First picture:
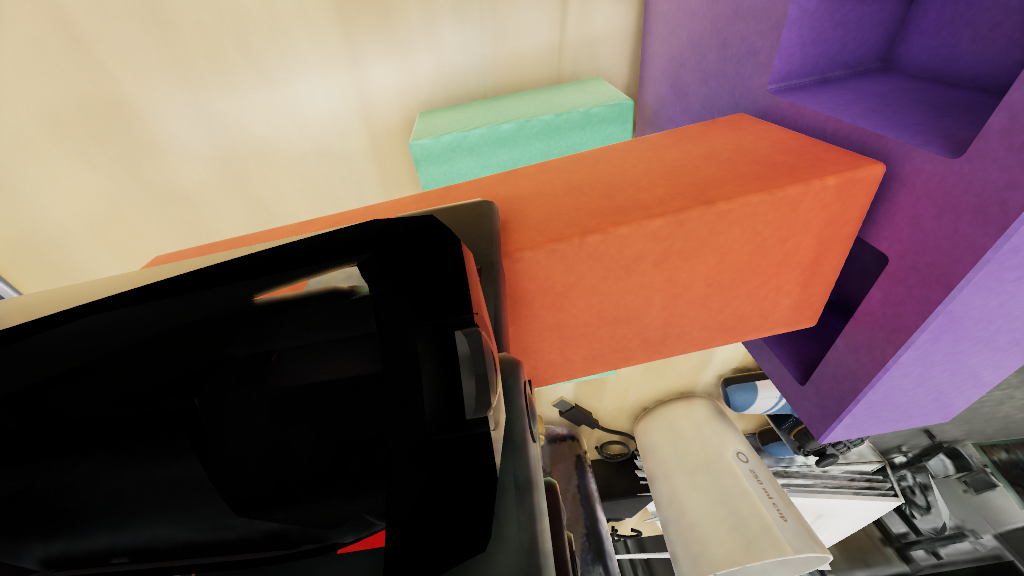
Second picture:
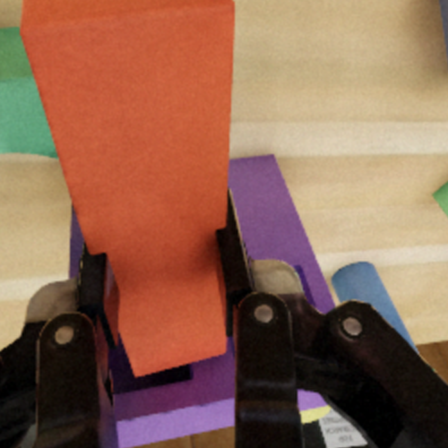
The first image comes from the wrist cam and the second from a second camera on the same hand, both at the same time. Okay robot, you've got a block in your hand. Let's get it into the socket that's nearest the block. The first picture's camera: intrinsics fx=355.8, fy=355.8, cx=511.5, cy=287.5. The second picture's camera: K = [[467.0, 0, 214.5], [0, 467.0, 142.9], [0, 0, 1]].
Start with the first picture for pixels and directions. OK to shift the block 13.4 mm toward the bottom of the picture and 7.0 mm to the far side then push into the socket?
Not yet. Tilt the block's rear end 2° toward the top of the picture, pivoting on its leading end. Turn it 3° clockwise, as seen from its rear end. Then make that move, and slide it straight in.

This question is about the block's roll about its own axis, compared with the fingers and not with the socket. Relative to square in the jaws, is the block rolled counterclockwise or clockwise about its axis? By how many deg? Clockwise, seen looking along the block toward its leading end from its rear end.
7° counterclockwise

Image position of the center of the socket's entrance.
[773, 272]

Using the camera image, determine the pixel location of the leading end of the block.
[778, 214]

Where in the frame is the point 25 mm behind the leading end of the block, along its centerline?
[670, 239]

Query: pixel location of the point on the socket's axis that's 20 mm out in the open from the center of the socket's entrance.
[692, 287]

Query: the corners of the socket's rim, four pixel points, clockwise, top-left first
[745, 162], [893, 257], [802, 388], [712, 280]

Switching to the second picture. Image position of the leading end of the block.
[172, 320]

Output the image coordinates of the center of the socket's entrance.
[138, 336]

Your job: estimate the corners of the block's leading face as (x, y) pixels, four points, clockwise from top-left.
[123, 289], [205, 270], [227, 354], [134, 378]

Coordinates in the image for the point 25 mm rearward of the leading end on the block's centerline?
[168, 290]

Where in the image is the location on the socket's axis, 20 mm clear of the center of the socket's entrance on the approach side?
[133, 312]

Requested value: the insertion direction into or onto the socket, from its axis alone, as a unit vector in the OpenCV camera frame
[-0.03, 0.73, 0.68]

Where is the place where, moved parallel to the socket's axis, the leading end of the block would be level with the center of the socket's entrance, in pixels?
[173, 321]

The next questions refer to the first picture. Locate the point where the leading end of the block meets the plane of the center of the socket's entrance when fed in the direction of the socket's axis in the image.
[783, 213]

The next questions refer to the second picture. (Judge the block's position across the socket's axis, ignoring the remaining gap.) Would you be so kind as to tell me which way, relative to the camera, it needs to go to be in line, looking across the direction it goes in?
Toward the camera

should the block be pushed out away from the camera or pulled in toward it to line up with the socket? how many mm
pulled in toward the camera, 3.5 mm
